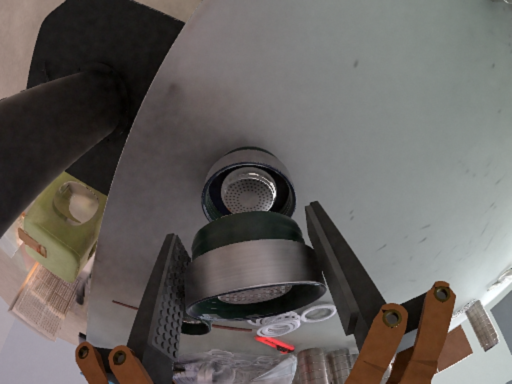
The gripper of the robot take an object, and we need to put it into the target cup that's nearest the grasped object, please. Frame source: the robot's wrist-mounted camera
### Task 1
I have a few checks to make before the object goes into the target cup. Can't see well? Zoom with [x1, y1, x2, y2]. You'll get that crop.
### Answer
[170, 90, 460, 380]
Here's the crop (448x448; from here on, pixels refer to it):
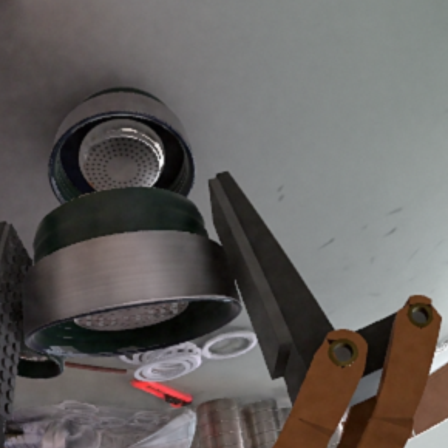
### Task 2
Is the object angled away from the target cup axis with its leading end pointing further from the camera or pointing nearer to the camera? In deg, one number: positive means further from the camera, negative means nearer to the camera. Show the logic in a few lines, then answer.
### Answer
If it were straight, the object would be seen about 46° from end-on
It's seen about 62° from end-on
Its tail end leans 62 - 46 = 16° further from the camera, so its leading end points nearer to the camera
Final answer: -16
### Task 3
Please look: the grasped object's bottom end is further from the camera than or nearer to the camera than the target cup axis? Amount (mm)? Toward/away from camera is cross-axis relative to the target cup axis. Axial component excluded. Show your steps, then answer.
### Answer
Leading end at (118, 235), target cup at (121, 177)
Gap along the axis ≈ 41.9 mm
Pushed straight in, it lands at (119, 167)
Its miss has a component of 10.5 px nearer to the camera
Scale that way ≈ 1.79 px/mm
Offset = 10.5 / 1.79 = 5.9 mm
Final answer: nearer, 5.9 mm
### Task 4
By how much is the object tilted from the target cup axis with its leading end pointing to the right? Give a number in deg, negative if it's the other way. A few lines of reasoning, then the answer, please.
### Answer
Leading end at (118, 235)
30 mm back along its center line: (131, 315)
If it were straight, that would be at (118, 306)
The difference has a component of 13.6 px to the right
At about 3.24 px/mm, that's 13.6 / 3.24 = 4.2 mm
Its tail end leans asin(4.2 / 30) = 8° that way, so its leading end points to the left
Final answer: -8
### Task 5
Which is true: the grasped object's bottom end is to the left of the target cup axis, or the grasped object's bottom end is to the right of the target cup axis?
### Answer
left
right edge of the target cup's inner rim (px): (192, 178)
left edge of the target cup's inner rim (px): (51, 177)
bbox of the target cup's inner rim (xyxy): [52, 114, 191, 227]
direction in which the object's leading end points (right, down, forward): [-0.16, -0.75, 0.64]
